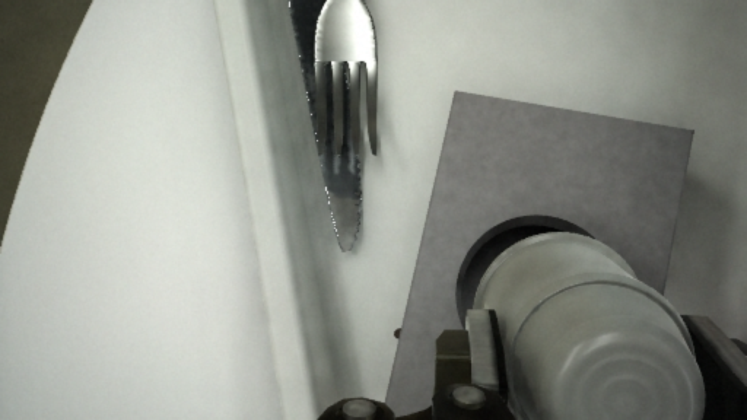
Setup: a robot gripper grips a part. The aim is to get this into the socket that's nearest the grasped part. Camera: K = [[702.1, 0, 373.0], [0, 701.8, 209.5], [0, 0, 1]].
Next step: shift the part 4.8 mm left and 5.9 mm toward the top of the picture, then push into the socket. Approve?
Not yet. Tilt the part's tail end 5° left and 13° toward the top of the picture, pivoting on its leading end. Then make that move, and slide it straight in.
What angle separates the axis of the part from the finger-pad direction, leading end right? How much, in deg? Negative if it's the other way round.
0
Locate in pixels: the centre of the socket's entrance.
(536, 295)
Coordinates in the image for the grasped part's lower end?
(557, 315)
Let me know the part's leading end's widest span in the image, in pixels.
171 px
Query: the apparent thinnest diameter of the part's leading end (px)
164 px
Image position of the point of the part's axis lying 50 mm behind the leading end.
(599, 368)
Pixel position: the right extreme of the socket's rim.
(621, 294)
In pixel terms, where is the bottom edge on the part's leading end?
(557, 397)
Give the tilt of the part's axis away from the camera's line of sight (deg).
16°
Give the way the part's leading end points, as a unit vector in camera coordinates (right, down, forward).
[0.09, -0.07, 0.99]
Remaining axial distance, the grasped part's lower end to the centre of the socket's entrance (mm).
Hard to tell from nearly end-on: about 7 to 29 mm. A side view would help.
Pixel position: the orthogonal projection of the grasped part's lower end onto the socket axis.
(538, 293)
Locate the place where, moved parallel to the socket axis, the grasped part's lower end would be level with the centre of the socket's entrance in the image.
(554, 315)
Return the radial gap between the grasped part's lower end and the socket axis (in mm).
7.6 mm
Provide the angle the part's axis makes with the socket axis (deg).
14°
